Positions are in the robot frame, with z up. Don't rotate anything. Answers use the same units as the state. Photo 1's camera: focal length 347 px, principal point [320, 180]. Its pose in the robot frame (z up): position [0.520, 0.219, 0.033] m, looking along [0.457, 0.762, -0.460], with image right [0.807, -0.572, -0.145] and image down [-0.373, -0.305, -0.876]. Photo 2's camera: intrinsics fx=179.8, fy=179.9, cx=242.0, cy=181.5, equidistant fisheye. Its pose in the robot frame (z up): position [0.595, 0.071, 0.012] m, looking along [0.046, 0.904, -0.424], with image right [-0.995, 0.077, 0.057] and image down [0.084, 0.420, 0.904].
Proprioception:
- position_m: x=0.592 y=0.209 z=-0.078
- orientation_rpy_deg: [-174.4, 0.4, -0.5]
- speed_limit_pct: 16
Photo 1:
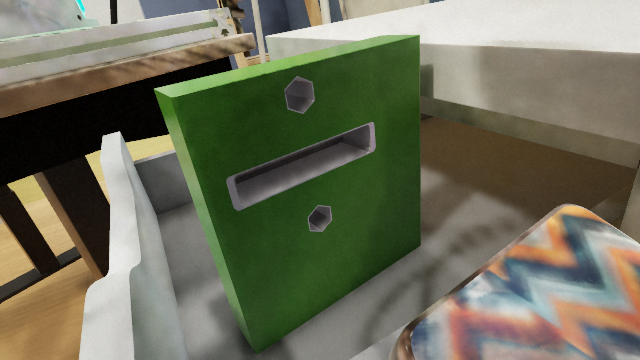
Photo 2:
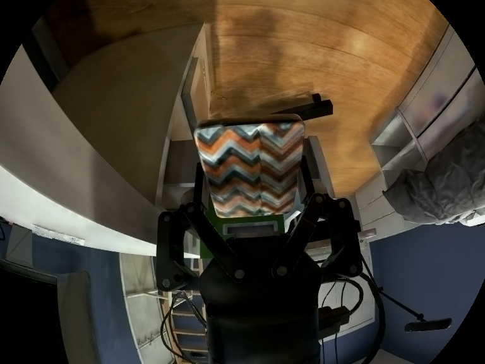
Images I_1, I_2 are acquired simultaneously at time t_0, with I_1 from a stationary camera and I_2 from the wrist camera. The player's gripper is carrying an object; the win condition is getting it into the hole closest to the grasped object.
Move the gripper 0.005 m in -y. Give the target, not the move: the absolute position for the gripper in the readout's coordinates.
x=0.592 y=0.204 z=-0.078
